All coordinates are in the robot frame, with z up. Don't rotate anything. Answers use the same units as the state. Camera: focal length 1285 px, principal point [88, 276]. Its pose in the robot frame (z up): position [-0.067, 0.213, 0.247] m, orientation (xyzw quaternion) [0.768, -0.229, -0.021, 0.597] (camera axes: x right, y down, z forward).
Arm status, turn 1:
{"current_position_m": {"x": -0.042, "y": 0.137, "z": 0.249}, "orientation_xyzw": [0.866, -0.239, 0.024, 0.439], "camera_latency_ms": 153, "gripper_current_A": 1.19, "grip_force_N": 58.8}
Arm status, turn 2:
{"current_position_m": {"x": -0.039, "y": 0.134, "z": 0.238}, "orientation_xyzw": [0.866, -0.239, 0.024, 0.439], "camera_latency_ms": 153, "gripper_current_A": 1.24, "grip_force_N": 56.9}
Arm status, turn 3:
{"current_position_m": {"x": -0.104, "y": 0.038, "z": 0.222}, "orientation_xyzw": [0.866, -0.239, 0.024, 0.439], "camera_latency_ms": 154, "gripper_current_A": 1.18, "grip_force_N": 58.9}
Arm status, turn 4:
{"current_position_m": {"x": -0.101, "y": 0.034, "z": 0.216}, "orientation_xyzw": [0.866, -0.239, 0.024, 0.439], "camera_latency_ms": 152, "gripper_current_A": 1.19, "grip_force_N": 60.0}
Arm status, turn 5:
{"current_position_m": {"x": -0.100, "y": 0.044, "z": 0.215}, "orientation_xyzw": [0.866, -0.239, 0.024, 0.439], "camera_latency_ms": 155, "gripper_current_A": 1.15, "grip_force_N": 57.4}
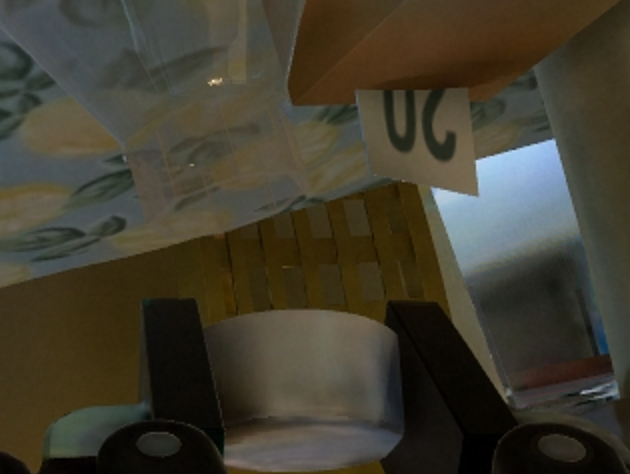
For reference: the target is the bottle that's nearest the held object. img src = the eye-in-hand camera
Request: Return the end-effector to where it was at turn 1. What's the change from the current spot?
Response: {"x": 0.058, "y": 0.093, "z": 0.034}
